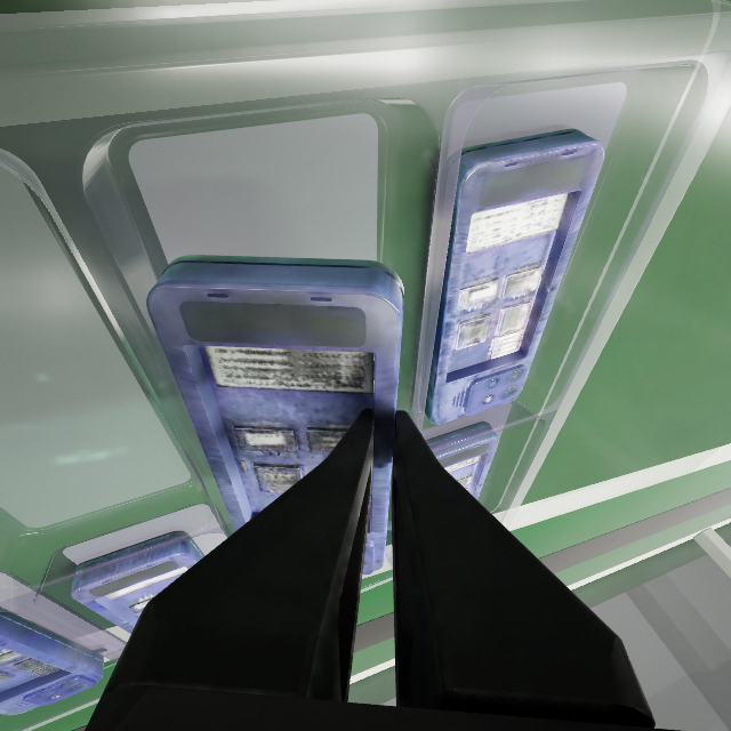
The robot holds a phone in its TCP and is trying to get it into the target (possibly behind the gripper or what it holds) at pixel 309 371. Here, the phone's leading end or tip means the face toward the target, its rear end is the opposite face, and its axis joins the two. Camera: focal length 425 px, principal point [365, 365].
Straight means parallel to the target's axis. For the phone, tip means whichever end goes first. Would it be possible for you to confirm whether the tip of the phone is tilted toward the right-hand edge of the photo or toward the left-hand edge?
It is tilted toward the right-hand edge.
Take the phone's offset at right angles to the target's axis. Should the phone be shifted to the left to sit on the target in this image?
No
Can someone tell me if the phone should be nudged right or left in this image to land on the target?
It should be nudged right.
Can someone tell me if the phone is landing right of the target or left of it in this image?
It's landing left of it.
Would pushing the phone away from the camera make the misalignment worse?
Yes
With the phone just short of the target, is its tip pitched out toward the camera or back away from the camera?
Back away from the camera
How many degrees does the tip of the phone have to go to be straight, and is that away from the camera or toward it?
8°, toward the camera
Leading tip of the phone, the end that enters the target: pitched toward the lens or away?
Away
